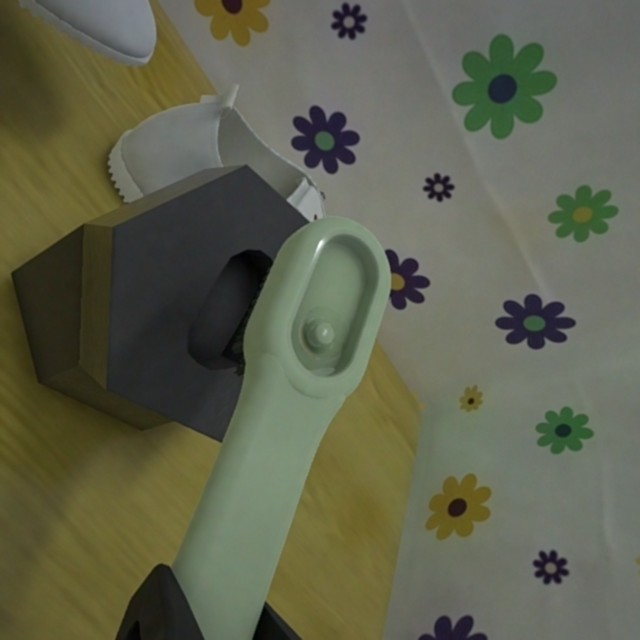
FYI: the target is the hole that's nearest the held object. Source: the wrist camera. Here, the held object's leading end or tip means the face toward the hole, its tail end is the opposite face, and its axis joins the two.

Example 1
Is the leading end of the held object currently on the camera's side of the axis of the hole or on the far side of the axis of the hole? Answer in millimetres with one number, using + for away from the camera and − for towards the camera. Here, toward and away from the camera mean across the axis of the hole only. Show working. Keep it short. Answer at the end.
Leading end at x=279, y=326, hole at x=236, y=310
Gap along the axis ≈ 39.7 mm
Pushed straight in, it lands at x=230, y=309
Its miss has a component of 5.8 px towards the camera
Scale that way ≈ 1.98 px/mm
Offset = 5.8 / 1.98 = 2.9 mm
Answer: -2.9
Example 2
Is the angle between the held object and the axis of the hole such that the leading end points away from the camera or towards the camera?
away
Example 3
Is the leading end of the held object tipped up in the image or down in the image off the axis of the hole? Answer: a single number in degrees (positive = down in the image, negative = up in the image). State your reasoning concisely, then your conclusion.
Leading end at x=279, y=326
30 mm back along its center line: x=320, y=309
If it were straight, that would be at x=326, y=341
The difference has a component of 28.5 px up in the image
At about 2.93 px/mm, that's 28.5 / 2.93 = 9.7 mm
Its tail end leans asin(9.7 / 30) = 19° that way, so its leading end points down in the image
Answer: +19
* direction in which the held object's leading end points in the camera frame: [-0.53, 0.19, 0.83]
